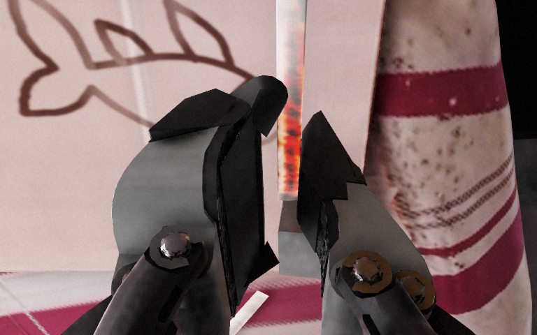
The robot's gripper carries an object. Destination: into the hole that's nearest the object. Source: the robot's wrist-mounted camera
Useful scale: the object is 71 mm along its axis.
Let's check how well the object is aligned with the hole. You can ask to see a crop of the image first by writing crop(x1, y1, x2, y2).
crop(230, 130, 350, 250)
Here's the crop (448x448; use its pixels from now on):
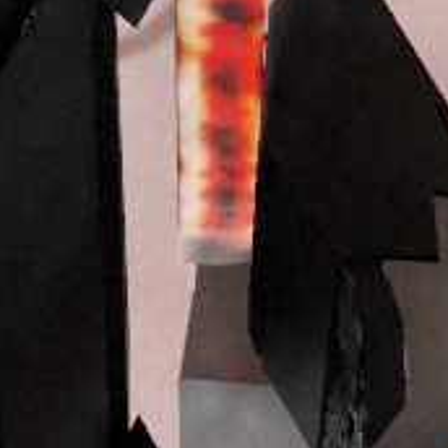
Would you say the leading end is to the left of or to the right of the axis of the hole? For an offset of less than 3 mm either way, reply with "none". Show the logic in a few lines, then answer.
Leading end at (217, 260), hole at (300, 304)
Gap along the axis ≈ 7.6 mm
Pushed straight in, it lands at (217, 317)
Its miss has a component of 83.1 px to the left
Scale that way ≈ 11.64 px/mm
Offset = 83.1 / 11.64 = 7.1 mm
Answer: Left
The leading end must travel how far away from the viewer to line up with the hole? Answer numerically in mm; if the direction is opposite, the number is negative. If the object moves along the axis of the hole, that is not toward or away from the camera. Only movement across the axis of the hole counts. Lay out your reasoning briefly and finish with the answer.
Leading end at (217, 260), hole at (300, 304)
Gap along the axis ≈ 7.6 mm
Pushed straight in, it lands at (217, 317)
Its miss has a component of 15.9 px toward the viewer
Scale that way ≈ 9.16 px/mm
Offset = 15.9 / 9.16 = 1.7 mm
Answer: 1.7
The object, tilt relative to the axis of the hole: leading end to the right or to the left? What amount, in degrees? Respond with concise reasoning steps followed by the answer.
Leading end at (217, 260)
20 mm back along its center line: (219, 86)
If it were straight, that would be at (217, 88)
The difference has a component of 2.1 px to the right
At about 13.41 px/mm, that's 2.1 / 13.41 = 0.2 mm
Its rear end leans asin(0.2 / 20) = 1° that way, so its leading end points to the left
Answer: Left, 1°
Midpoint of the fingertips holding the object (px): (221, 18)
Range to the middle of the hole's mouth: 15.3 cm
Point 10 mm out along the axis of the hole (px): (305, 228)
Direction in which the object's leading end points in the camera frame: [0.02, 0.70, 0.71]
